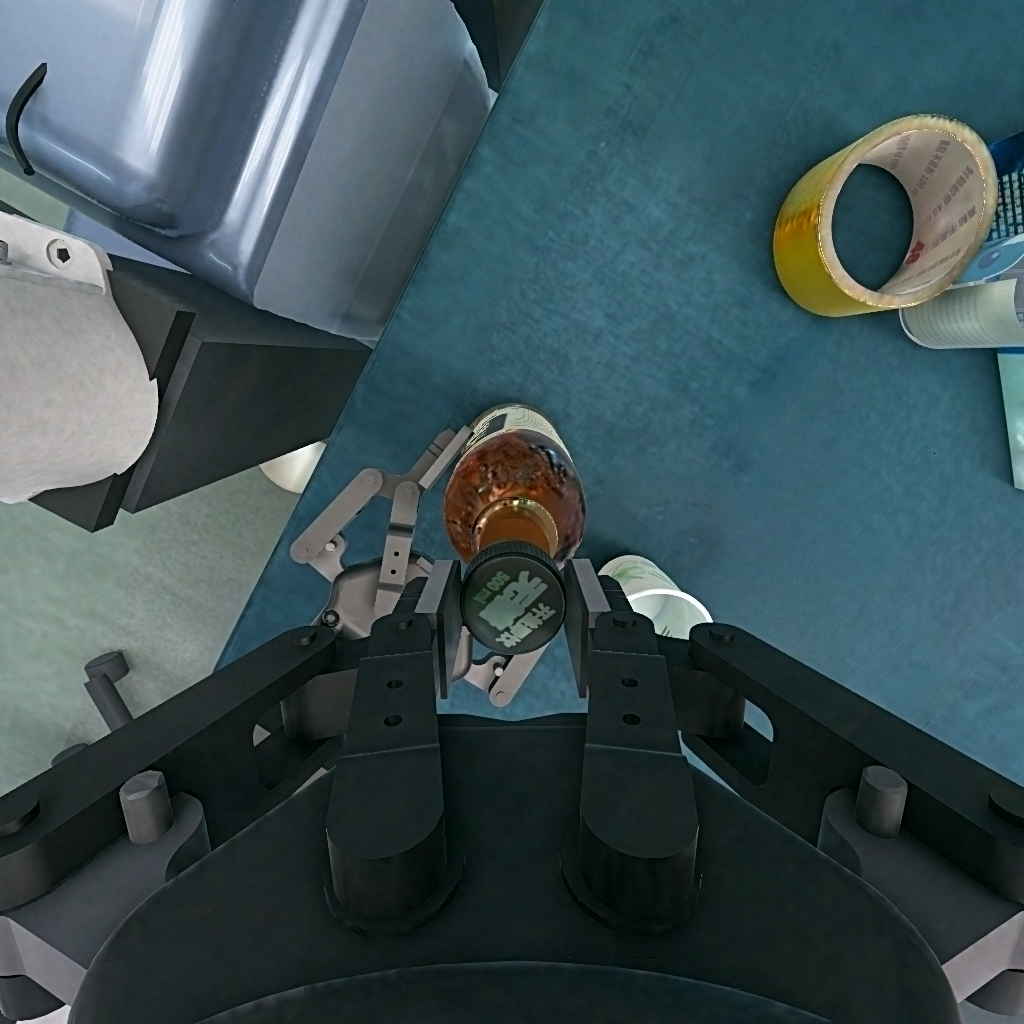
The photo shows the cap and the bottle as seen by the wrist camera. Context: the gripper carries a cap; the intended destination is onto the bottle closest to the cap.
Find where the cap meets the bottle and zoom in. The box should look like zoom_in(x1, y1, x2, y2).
zoom_in(410, 530, 620, 740)
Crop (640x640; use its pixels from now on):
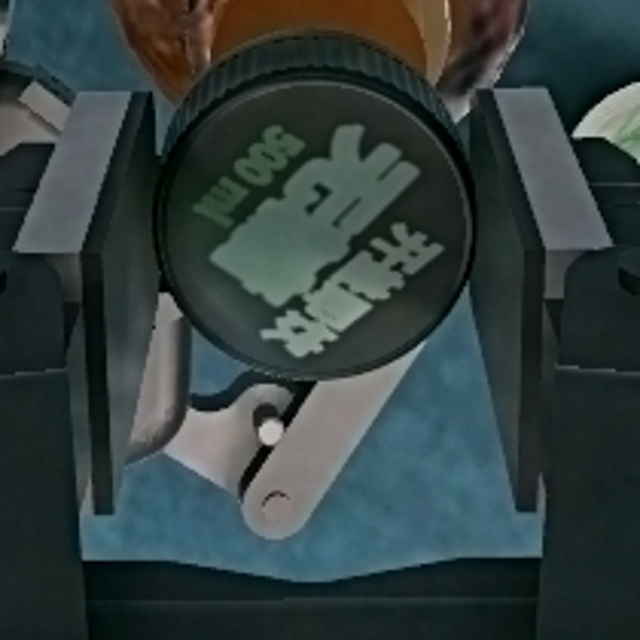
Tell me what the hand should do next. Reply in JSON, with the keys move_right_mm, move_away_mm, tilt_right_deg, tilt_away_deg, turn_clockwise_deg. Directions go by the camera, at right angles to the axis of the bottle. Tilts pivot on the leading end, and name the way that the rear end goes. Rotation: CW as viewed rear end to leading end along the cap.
{"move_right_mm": -0.3, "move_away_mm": -2.5, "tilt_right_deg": -1, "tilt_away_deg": 7, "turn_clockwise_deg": 0}
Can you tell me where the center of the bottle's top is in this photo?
x=317, y=69
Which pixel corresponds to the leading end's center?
x=312, y=176
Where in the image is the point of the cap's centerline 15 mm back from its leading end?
x=311, y=224
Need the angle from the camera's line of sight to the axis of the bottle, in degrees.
20°
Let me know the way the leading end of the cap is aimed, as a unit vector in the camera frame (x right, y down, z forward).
[0.00, -0.16, 0.99]
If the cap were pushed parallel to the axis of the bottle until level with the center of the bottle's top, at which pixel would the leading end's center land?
x=318, y=89
